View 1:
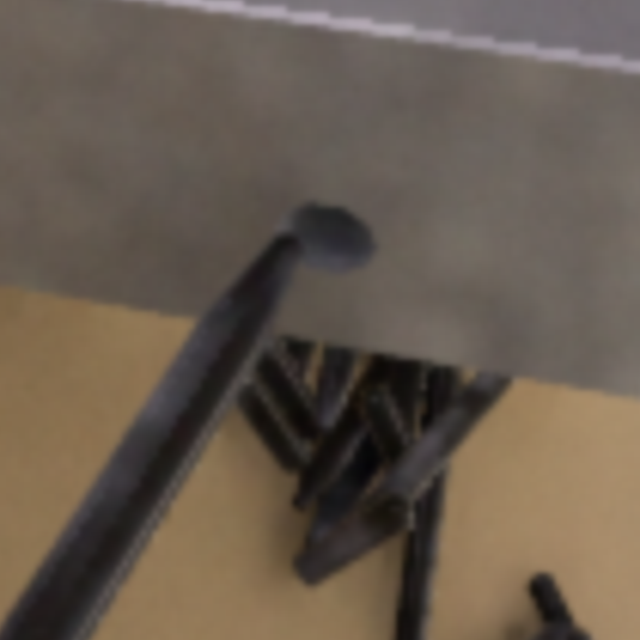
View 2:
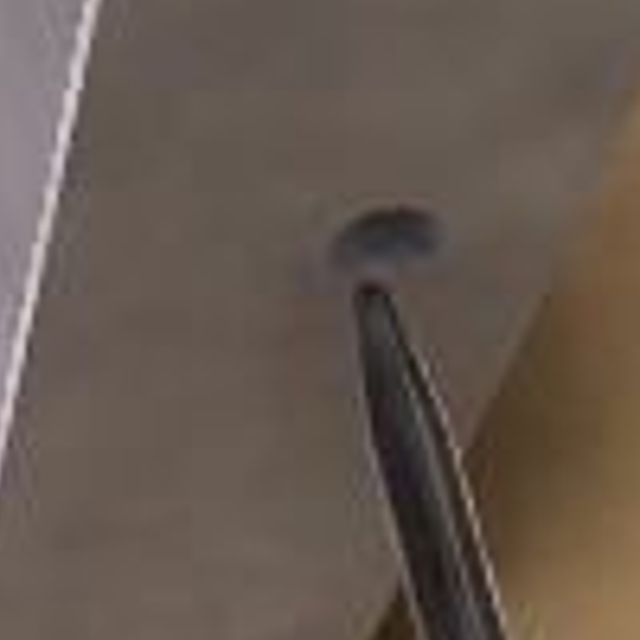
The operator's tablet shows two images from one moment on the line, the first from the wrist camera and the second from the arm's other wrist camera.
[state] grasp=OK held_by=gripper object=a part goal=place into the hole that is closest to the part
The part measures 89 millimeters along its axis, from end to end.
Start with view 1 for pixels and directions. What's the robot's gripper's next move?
Swing the part's back end 14 deg right and 9 deg towards the camera, pivoting on its leading end. Move the part 2.2 mm right and 0.7 mm away from the camera. Then push it straight in.
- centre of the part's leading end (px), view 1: x=293, y=237
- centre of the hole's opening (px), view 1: x=326, y=239
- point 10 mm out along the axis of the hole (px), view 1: x=294, y=356
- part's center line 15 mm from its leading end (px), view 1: x=181, y=415
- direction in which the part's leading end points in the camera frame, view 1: [0.48, -0.67, 0.57]
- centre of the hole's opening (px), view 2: x=387, y=244
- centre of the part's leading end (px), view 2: x=366, y=283
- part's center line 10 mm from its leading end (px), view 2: x=411, y=446
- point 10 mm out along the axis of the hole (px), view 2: x=430, y=388
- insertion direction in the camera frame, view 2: [-0.29, -0.88, 0.37]
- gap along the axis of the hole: 1.3 mm
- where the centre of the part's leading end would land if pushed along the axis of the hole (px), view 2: x=361, y=265
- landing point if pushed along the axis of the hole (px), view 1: x=297, y=223
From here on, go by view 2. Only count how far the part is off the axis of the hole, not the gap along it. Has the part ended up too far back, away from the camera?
Yes
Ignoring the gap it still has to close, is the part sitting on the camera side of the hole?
No
